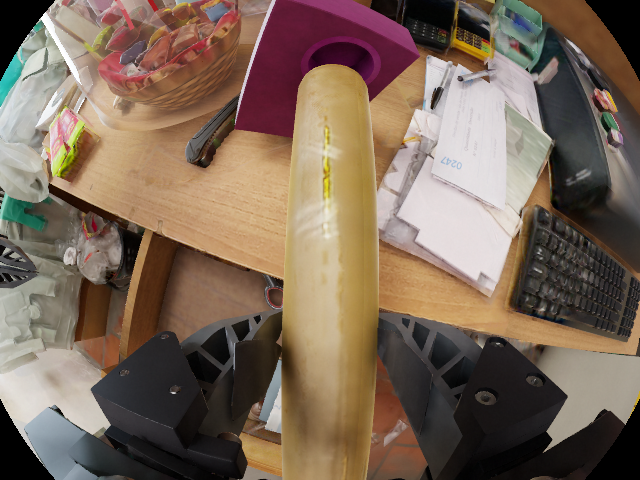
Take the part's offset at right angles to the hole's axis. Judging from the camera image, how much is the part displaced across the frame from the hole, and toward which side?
6.8 mm toward the left
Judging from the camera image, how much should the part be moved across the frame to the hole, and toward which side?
6.8 mm toward the right
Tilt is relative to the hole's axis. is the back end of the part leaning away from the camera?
no
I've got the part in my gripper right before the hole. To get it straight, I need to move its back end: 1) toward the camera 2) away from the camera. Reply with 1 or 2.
2
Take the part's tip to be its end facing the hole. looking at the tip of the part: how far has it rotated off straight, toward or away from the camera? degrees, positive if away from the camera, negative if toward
+3°
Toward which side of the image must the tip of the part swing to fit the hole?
Left
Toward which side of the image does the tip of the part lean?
Right
